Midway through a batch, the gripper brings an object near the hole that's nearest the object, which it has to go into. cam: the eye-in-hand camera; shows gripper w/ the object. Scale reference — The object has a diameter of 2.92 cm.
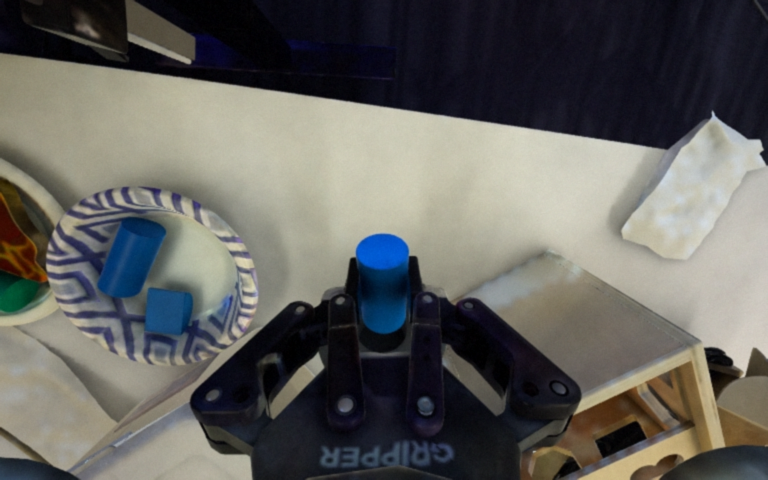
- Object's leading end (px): (384, 314)
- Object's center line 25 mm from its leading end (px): (383, 290)
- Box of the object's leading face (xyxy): [362, 297, 405, 334]
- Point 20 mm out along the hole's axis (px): (381, 313)
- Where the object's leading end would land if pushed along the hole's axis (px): (384, 322)

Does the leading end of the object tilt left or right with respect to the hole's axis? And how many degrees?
1° right

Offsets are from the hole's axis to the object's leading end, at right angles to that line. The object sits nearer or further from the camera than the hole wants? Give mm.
Further, 4 mm.

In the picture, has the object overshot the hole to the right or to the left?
It has overshot to the right.

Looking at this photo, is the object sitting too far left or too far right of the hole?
It's sitting too far right.

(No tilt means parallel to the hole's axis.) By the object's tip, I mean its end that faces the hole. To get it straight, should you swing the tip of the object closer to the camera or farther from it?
farther

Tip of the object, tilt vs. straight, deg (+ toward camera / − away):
7°
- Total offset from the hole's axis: 4 mm
